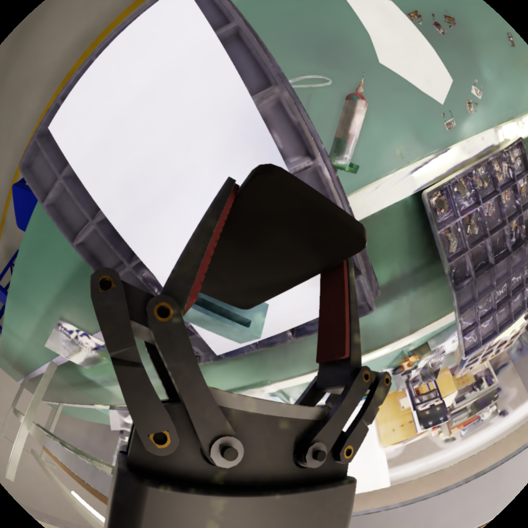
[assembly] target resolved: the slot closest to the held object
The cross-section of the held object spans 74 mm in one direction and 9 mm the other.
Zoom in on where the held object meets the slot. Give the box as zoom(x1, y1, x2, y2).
zoom(90, 170, 340, 420)
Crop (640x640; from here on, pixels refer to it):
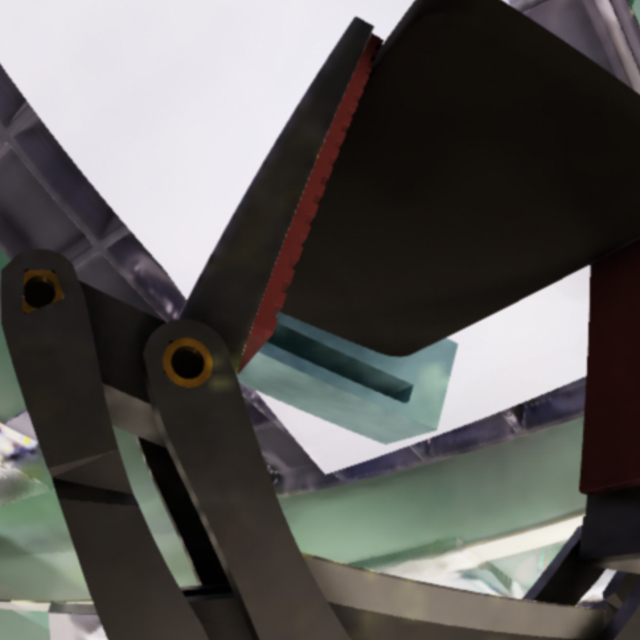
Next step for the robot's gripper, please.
Roll the held object 3° clockwise, as seen from its back end. Move the held object 13.9 mm right and 10.3 mm down in the image. Then slide it straight in.
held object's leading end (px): (318, 318)
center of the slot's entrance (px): (333, 360)
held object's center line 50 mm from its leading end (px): (370, 275)
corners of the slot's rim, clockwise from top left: (256, 312), (413, 384), (408, 404), (247, 332)
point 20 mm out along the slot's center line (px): (352, 348)
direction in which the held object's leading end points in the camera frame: [-0.50, 0.38, 0.78]
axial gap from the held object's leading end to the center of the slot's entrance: 18.2 mm
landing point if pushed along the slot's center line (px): (304, 331)
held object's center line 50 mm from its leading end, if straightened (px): (370, 272)
